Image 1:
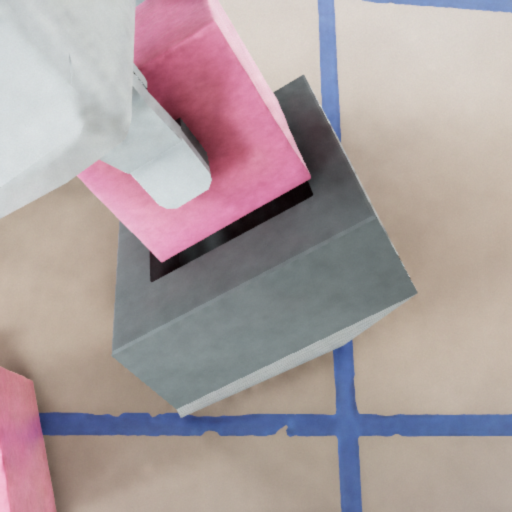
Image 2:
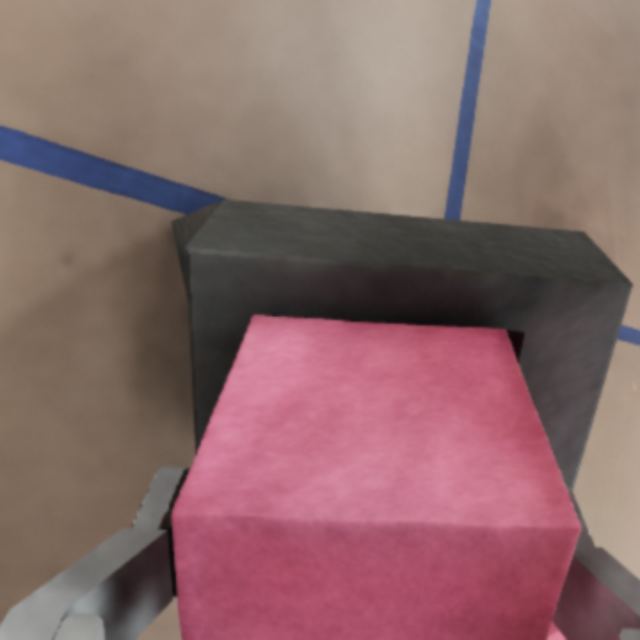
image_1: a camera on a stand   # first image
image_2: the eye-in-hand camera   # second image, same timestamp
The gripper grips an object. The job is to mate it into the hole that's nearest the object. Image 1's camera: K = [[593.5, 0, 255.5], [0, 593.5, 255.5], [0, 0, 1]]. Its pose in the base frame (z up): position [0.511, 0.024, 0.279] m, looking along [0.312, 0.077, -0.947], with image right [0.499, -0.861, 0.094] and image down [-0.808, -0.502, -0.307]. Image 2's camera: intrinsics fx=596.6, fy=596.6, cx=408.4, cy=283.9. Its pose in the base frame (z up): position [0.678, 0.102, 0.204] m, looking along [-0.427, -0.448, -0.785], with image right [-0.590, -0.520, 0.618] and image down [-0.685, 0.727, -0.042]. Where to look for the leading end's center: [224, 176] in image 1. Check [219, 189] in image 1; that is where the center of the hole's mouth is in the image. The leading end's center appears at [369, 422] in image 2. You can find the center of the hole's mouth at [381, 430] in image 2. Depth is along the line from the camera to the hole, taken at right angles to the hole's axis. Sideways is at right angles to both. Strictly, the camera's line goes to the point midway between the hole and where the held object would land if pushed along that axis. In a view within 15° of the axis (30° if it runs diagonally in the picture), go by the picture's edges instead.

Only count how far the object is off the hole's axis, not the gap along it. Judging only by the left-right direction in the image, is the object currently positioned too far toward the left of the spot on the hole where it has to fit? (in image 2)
Yes
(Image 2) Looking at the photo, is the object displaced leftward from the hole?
Yes
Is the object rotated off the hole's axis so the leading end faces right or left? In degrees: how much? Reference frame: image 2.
0°
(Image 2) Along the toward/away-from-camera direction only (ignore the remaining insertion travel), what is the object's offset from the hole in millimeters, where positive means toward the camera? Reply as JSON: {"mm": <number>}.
{"mm": 3.8}
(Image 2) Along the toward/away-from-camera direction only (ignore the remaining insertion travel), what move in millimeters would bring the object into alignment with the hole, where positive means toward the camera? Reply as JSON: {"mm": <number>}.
{"mm": -3.8}
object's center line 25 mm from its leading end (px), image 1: [185, 125]
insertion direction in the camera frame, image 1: [0.49, 0.63, 0.61]
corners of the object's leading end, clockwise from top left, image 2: [248, 311], [506, 327], [468, 514], [250, 506]
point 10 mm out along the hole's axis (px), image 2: [381, 457]
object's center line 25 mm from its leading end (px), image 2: [369, 499]
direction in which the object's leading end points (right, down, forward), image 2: [-0.06, -0.43, 0.90]
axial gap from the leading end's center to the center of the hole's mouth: 1.7 mm
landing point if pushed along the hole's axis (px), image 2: [369, 418]
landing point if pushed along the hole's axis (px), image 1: [227, 179]
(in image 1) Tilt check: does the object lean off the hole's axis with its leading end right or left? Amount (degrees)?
1° right
